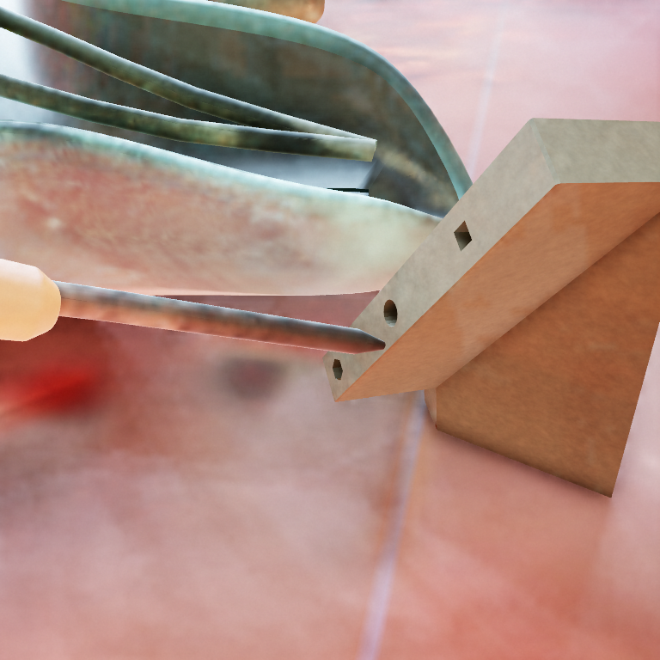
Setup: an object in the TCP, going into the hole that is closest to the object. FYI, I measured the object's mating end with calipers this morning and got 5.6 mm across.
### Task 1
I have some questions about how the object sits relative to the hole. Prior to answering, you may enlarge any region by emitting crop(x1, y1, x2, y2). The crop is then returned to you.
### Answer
crop(220, 180, 460, 420)
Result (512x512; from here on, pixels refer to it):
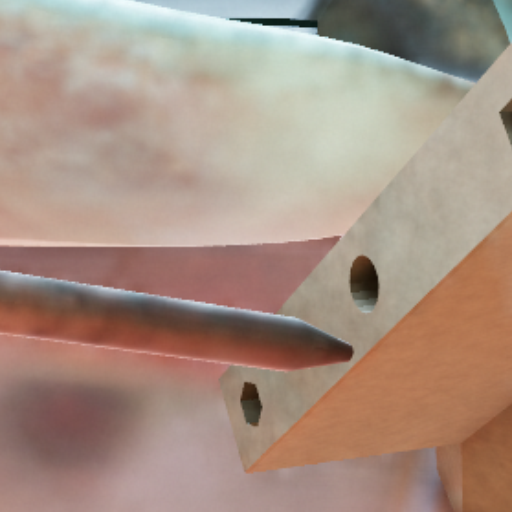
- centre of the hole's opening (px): (364, 284)
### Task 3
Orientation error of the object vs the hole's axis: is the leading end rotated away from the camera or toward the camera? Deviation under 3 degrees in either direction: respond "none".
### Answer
away
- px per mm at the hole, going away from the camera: 4.6
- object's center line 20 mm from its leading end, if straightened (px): (172, 372)
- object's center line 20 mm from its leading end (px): (197, 329)
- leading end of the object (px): (347, 352)
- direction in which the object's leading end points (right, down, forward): [0.77, 0.13, 0.62]
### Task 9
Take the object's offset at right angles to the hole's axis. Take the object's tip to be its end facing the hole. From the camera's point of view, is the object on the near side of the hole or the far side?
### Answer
The near side.
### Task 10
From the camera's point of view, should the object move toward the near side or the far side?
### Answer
Toward the far side.
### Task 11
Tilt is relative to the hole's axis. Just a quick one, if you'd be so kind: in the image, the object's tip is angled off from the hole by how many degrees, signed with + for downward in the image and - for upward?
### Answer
+11.6°
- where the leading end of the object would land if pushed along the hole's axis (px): (383, 348)
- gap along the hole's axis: 4.4 mm
